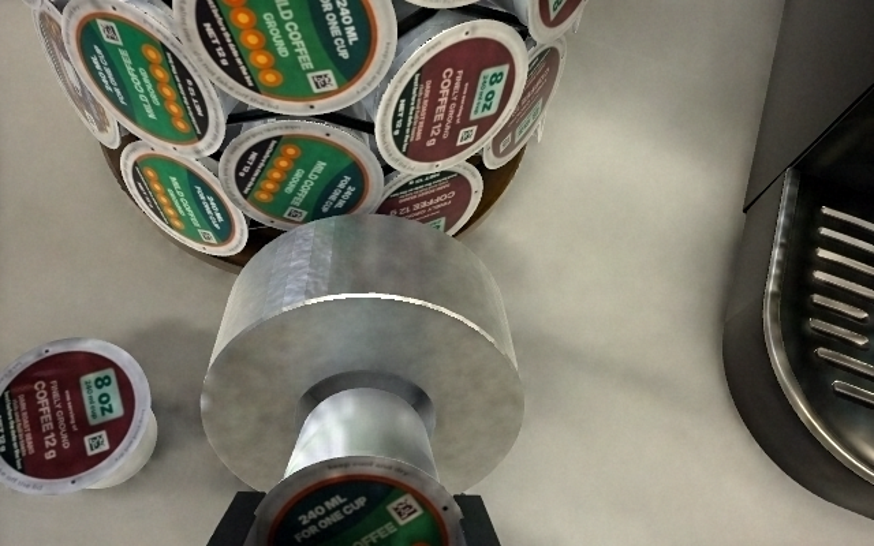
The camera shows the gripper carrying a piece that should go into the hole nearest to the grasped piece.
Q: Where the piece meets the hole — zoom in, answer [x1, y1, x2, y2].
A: [230, 246, 530, 546]
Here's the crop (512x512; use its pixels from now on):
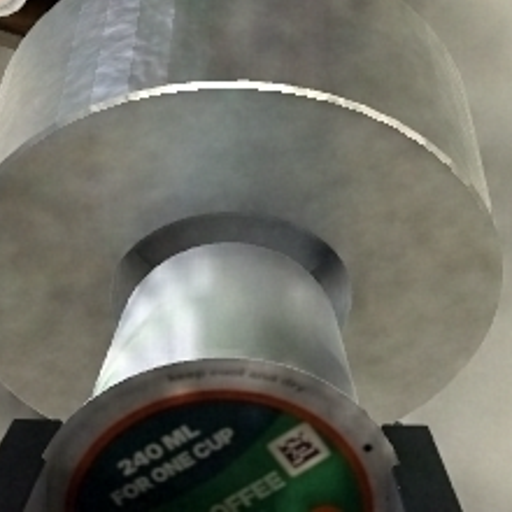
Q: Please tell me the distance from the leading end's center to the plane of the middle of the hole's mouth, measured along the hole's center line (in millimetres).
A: 6.3 mm
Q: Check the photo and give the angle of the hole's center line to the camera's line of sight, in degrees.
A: 48 degrees
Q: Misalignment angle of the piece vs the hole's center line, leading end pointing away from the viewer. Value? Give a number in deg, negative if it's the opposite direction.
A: 16
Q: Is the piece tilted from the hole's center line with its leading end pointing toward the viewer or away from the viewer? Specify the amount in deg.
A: Away, 16 degrees
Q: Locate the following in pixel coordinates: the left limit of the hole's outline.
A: (109, 298)
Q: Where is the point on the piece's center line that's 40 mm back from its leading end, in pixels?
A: (221, 496)
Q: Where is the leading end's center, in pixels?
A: (229, 331)
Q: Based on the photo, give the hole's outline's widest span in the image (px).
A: 242 px
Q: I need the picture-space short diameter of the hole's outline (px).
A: 165 px
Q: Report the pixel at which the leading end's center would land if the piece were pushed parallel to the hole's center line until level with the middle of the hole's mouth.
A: (230, 303)
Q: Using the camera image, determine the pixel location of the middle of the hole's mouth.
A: (232, 299)
